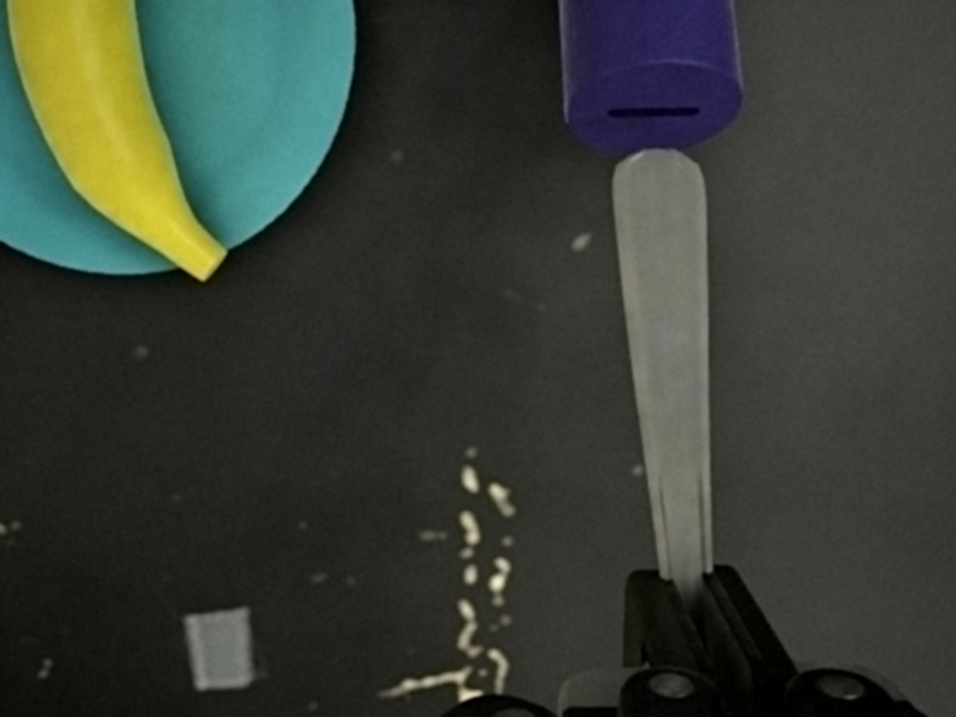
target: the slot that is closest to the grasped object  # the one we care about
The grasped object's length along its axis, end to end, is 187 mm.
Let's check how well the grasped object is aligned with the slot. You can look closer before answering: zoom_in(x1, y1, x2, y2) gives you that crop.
zoom_in(420, 0, 890, 470)
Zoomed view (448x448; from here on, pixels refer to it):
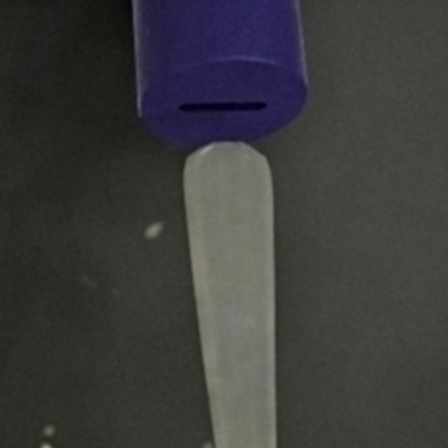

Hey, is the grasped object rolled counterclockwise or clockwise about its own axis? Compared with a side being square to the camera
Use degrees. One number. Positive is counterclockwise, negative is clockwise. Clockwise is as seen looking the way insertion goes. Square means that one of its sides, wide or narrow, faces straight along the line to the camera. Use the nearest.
-11

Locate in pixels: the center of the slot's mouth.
(222, 107)

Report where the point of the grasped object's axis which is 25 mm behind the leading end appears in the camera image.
(233, 269)

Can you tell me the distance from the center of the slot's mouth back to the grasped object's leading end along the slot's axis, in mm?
8

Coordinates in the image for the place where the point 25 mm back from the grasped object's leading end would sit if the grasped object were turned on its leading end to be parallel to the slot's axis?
(235, 269)

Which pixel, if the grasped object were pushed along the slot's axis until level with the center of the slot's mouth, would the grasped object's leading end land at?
(222, 105)
